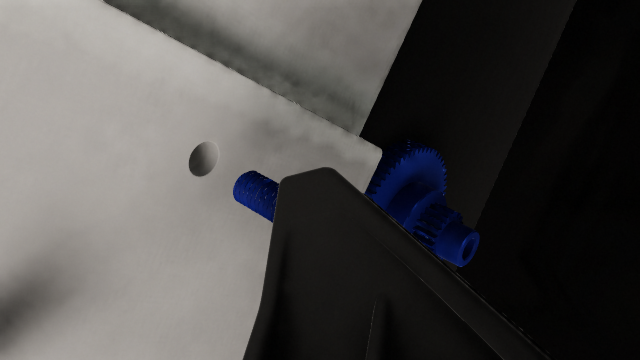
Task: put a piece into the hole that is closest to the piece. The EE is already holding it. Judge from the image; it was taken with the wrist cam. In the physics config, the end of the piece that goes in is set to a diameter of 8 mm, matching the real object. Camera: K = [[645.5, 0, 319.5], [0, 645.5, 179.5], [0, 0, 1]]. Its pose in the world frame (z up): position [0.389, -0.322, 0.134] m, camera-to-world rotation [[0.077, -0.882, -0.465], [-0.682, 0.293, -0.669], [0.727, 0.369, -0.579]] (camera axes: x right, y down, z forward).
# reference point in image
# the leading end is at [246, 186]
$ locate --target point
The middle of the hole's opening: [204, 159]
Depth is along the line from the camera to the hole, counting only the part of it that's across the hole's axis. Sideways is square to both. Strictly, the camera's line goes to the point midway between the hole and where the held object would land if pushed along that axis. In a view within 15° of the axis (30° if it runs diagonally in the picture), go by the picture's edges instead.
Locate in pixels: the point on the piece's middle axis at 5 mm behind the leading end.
[260, 194]
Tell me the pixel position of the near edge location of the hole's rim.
[192, 152]
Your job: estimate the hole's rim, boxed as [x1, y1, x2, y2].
[189, 141, 219, 176]
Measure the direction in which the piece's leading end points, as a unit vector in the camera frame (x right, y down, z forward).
[-0.72, -0.37, 0.58]
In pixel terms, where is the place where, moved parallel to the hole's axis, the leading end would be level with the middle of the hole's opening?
[198, 159]
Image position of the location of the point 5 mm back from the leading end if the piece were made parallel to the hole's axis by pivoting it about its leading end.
[261, 194]
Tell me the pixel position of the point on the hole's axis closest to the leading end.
[252, 186]
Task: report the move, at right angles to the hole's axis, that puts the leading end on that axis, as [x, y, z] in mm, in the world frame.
[-0.6, -1.8, 0.0]
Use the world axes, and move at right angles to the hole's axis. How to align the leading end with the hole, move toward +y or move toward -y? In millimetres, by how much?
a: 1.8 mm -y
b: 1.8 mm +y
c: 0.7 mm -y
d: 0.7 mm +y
a
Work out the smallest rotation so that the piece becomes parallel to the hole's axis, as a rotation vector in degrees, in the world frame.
[0, 0, 0]
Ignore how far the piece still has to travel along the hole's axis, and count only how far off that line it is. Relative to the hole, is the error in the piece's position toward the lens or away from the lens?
Toward the lens
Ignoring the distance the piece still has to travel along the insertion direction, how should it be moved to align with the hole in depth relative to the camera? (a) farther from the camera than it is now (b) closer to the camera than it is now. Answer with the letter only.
a
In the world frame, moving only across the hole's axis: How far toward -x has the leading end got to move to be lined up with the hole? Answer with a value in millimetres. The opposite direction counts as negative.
+0.6
